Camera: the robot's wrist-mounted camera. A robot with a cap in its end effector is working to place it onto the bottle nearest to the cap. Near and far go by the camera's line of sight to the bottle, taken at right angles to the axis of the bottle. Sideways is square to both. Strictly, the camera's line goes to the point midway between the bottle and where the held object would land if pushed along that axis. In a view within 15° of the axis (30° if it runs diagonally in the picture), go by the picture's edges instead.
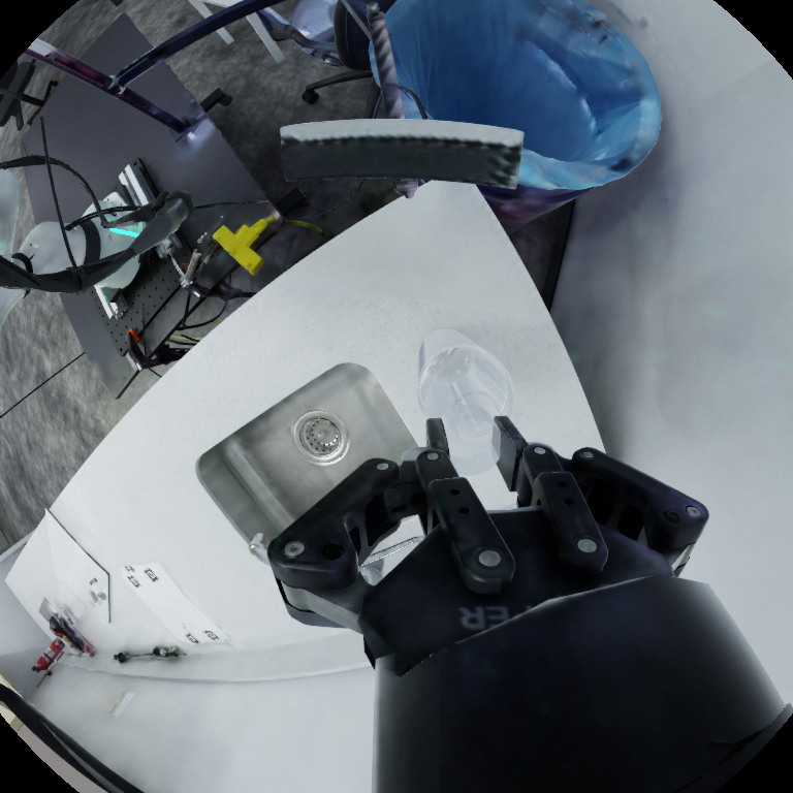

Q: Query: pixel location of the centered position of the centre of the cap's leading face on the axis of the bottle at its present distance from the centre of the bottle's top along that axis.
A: (487, 440)
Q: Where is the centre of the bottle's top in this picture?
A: (476, 417)
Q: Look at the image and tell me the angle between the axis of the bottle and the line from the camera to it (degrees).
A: 20
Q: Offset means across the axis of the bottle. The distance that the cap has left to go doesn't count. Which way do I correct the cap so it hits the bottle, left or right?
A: right
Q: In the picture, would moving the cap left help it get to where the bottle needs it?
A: No
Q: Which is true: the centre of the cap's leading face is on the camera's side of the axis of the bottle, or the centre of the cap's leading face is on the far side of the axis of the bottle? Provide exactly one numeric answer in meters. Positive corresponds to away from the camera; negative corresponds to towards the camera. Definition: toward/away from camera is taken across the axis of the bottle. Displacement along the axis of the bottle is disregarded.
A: -0.0087
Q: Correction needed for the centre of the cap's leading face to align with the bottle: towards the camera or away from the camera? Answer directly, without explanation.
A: away
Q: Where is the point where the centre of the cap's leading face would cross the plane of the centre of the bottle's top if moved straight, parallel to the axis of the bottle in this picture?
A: (458, 410)
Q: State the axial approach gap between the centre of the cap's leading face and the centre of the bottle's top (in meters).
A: 0.0371
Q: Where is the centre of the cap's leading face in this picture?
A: (466, 431)
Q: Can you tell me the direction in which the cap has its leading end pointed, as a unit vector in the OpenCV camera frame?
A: [0.02, -0.35, 0.94]
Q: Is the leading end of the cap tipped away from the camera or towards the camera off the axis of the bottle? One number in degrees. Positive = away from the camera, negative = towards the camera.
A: -6
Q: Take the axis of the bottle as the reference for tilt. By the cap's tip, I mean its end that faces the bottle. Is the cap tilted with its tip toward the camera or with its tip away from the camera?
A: It's tilted 6° with its tip toward the camera.
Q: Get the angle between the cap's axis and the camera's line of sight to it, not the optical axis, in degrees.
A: 28
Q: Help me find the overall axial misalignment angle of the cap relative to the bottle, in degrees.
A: 6
